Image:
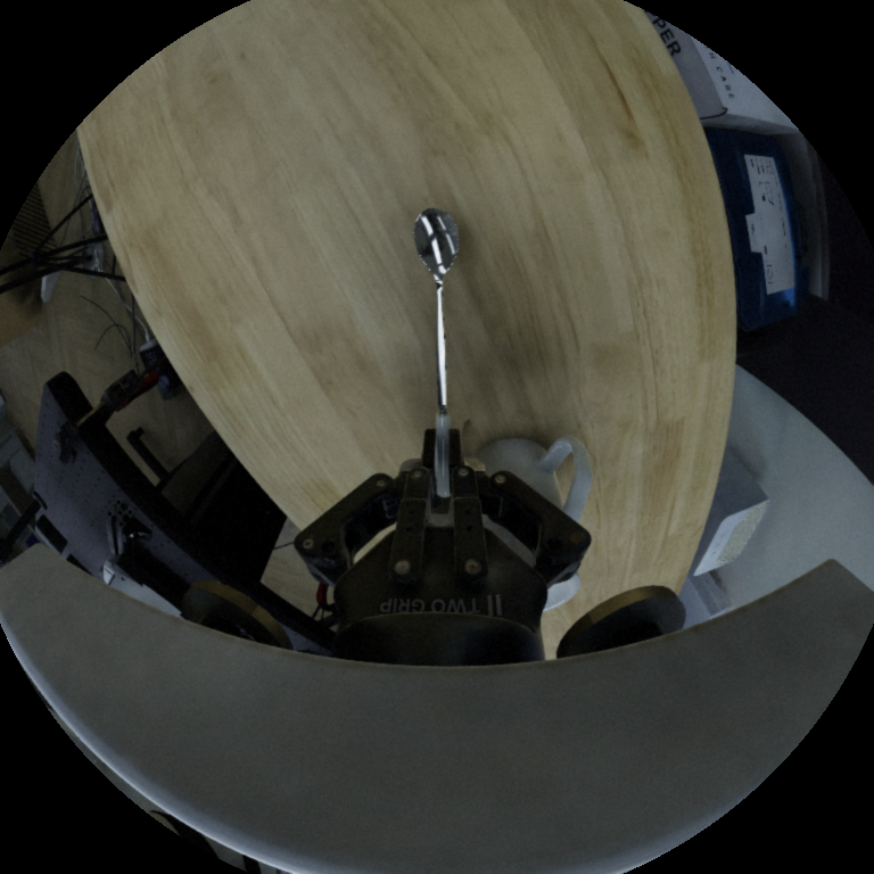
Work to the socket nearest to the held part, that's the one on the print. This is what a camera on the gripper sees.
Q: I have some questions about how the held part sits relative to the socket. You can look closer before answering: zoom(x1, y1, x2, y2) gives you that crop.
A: zoom(380, 420, 500, 540)
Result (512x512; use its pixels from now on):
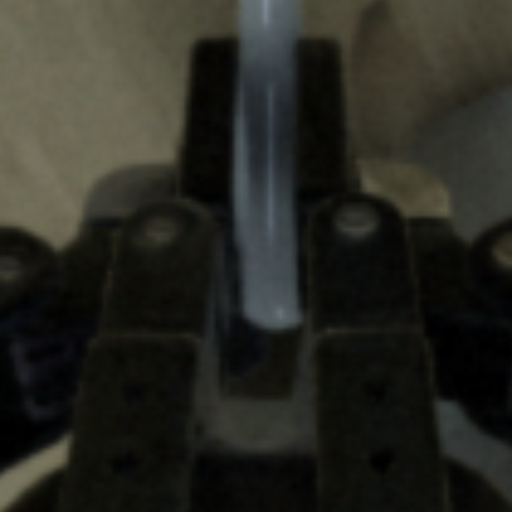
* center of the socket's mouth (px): (222, 348)
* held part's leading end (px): (276, 322)
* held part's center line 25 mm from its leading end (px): (273, 192)
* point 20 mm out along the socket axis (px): (206, 258)
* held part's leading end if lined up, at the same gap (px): (220, 336)
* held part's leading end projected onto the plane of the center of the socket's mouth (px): (277, 334)
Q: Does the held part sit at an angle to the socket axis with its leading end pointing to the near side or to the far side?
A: near side
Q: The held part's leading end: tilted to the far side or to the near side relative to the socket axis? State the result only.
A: near side
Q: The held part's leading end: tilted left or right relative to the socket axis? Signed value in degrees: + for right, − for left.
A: -6
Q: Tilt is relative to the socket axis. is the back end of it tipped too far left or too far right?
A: right
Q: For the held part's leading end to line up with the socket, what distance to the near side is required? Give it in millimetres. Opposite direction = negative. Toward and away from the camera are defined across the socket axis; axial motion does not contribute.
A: 1.2
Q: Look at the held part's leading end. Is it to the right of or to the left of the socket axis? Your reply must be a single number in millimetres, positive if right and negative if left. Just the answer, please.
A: 9.2
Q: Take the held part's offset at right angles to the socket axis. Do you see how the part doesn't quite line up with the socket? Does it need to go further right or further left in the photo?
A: It needs to go further left.
